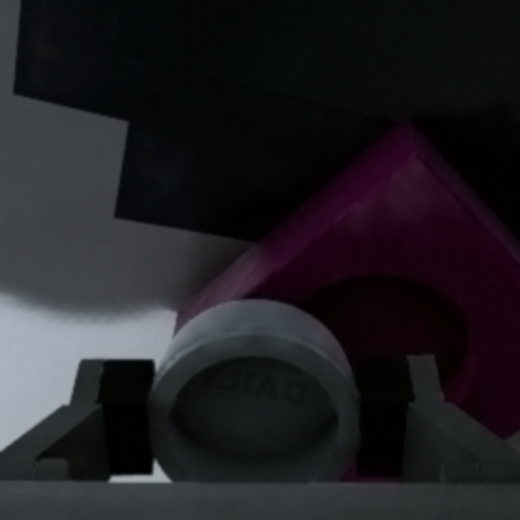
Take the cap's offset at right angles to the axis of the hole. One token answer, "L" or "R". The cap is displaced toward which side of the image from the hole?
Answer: L

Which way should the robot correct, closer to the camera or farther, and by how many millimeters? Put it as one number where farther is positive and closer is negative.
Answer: +6 mm

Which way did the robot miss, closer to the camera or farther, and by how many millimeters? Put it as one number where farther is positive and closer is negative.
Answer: -6 mm

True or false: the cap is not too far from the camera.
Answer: True
